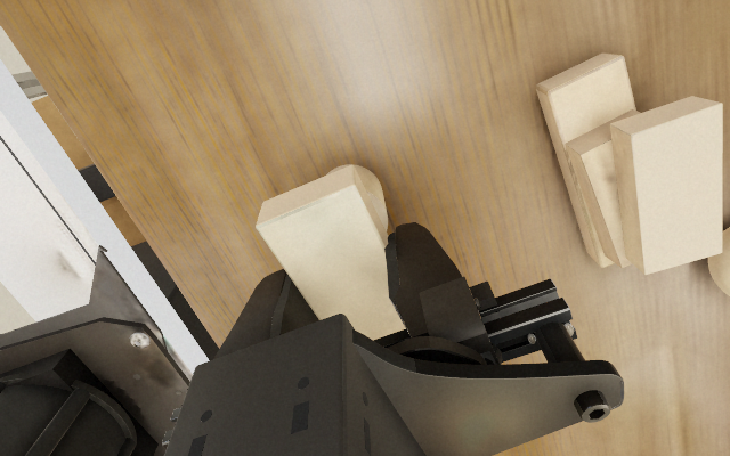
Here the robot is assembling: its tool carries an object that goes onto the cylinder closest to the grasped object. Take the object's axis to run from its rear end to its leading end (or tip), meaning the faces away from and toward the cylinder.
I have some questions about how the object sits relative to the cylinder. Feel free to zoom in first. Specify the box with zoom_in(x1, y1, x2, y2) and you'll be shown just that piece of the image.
zoom_in(240, 100, 490, 350)
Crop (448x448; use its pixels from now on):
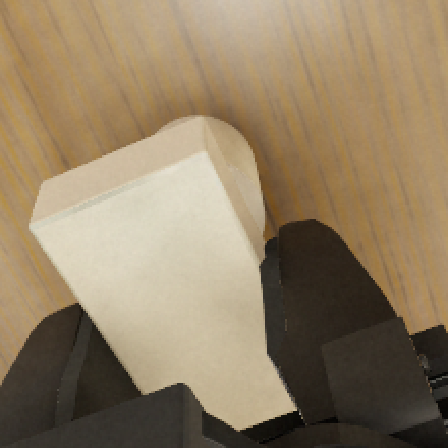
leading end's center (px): (196, 283)
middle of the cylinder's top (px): (200, 220)
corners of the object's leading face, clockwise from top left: (40, 182), (202, 112), (327, 368), (191, 417)
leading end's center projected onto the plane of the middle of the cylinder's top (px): (196, 214)

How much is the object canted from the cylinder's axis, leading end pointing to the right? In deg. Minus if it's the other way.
-1

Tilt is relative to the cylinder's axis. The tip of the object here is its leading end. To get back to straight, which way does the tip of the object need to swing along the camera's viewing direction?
Away from the camera

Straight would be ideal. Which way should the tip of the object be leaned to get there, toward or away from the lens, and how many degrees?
Away from the lens, 5°

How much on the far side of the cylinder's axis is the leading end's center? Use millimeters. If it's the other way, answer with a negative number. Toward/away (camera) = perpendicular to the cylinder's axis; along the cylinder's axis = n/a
-1.6

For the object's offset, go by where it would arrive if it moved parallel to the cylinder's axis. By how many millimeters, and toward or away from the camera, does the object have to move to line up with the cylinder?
1.6 mm away from the camera.

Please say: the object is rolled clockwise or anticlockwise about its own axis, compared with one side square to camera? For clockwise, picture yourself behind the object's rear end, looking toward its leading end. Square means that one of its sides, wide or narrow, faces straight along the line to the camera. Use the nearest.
anticlockwise
